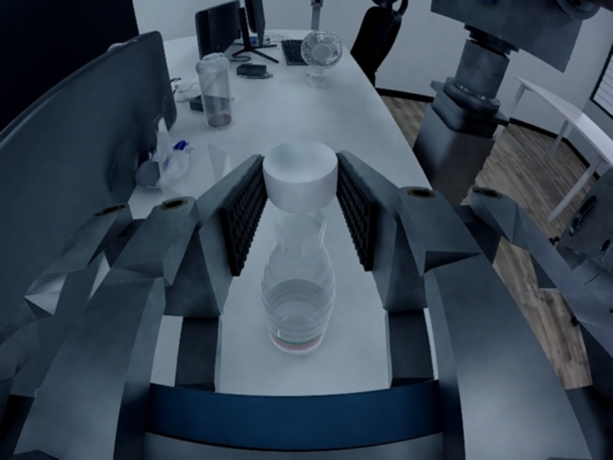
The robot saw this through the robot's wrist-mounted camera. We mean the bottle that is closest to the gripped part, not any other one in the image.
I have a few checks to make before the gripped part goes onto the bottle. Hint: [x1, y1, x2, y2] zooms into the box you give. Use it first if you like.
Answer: [250, 140, 380, 270]
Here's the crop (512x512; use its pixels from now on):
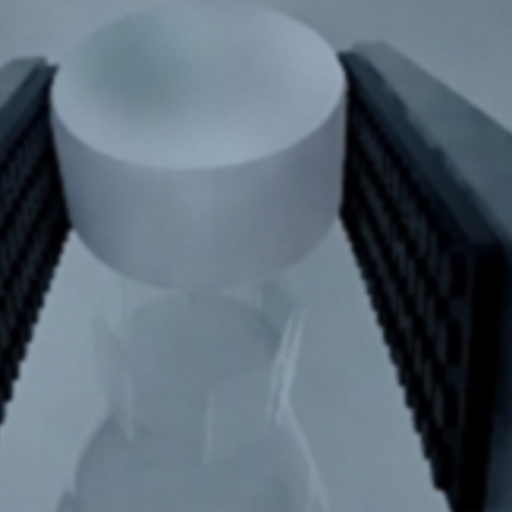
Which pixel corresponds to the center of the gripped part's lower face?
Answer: [204, 200]
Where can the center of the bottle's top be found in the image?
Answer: [198, 311]
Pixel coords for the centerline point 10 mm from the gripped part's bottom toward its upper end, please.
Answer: [200, 135]
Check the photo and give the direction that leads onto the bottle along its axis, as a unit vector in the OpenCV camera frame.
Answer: [-0.05, 0.62, 0.78]
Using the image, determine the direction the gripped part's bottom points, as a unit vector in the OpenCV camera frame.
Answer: [0.03, 0.64, 0.76]
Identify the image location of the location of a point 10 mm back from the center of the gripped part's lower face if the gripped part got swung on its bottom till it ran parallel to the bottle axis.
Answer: [207, 137]
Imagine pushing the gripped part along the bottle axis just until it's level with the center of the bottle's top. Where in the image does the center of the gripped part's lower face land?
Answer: [199, 288]
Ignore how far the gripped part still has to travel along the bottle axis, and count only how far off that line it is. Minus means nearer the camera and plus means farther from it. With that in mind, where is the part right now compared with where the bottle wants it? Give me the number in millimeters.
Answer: +4.0 mm
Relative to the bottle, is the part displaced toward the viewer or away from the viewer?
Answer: Away from the viewer
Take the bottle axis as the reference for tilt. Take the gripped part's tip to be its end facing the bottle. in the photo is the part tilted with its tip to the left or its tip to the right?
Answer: right
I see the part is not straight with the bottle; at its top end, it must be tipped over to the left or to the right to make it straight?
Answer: It must be tipped to the right.
